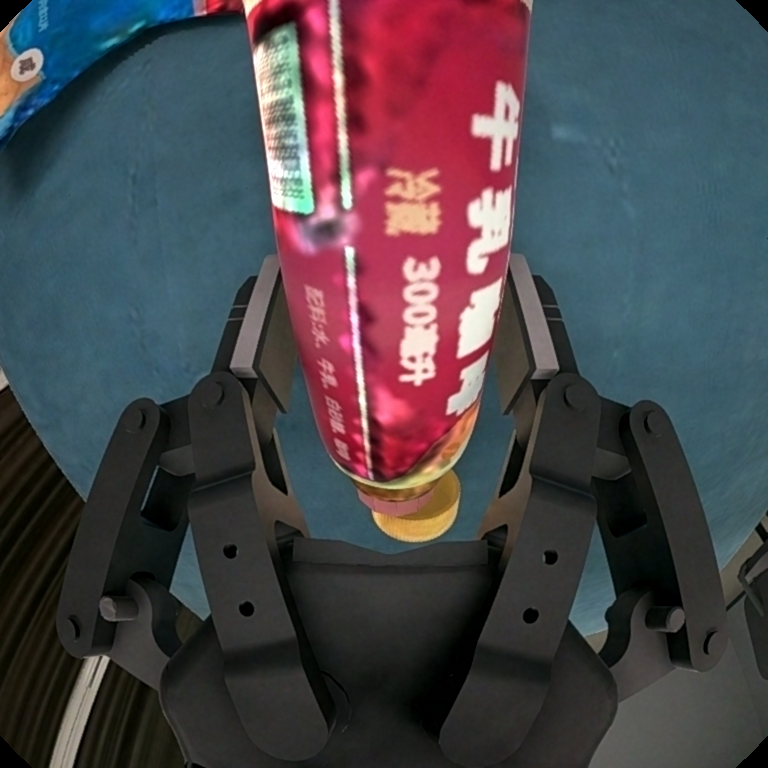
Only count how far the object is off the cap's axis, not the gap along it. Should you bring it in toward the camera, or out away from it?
Out away from it
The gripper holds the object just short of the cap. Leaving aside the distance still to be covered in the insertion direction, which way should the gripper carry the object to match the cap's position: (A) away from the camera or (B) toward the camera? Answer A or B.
A
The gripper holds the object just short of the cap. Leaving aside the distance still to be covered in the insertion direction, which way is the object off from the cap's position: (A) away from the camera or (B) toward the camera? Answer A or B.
B
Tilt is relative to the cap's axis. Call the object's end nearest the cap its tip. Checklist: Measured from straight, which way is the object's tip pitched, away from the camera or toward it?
The tip is pitched 11° away from the camera.
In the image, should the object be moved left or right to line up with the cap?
Right
